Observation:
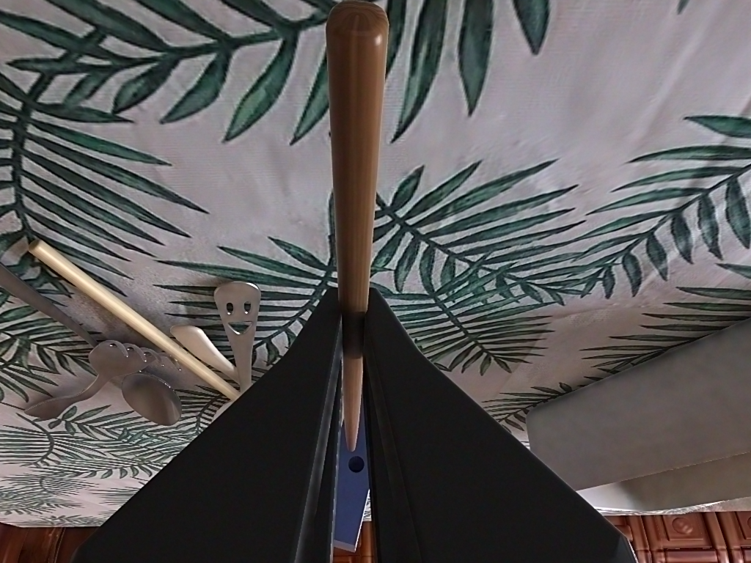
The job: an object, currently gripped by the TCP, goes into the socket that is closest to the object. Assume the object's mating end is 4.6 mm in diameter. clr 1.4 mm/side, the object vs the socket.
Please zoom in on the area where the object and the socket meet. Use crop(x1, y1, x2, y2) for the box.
crop(300, 410, 400, 510)
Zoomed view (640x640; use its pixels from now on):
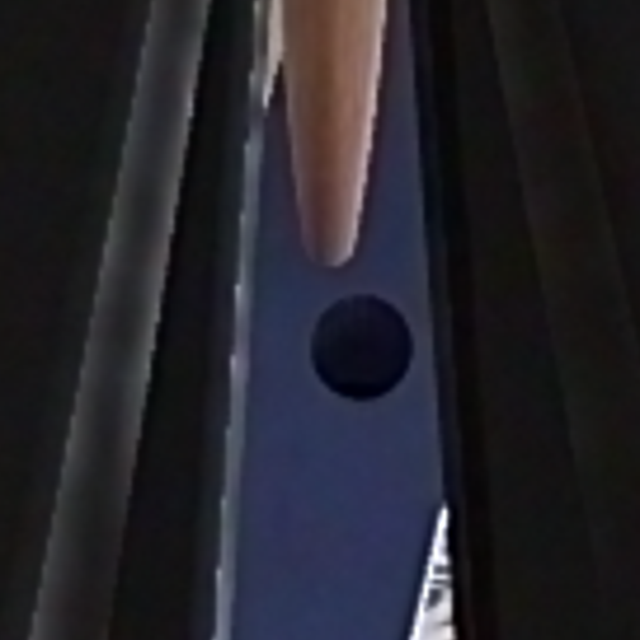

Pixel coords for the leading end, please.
(329, 243)

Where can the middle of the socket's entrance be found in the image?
(361, 347)

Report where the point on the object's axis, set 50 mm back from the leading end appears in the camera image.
(331, 97)

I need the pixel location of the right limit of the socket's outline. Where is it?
(413, 347)

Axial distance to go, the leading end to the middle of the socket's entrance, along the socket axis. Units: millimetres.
Can't tell exactly when looking along the axis: probably 0 to 21 mm. A look from the side would help.

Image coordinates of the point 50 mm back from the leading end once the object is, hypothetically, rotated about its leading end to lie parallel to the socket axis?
(336, 28)

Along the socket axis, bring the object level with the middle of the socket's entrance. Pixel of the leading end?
(328, 260)

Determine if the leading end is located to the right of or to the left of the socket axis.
left

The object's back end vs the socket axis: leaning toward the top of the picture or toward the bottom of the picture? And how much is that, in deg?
down, 5°

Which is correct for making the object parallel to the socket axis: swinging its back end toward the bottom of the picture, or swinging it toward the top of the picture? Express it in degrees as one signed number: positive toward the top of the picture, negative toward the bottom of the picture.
5

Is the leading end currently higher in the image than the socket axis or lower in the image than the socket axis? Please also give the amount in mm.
higher, 6.1 mm

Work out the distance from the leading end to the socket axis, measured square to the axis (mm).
6.6 mm
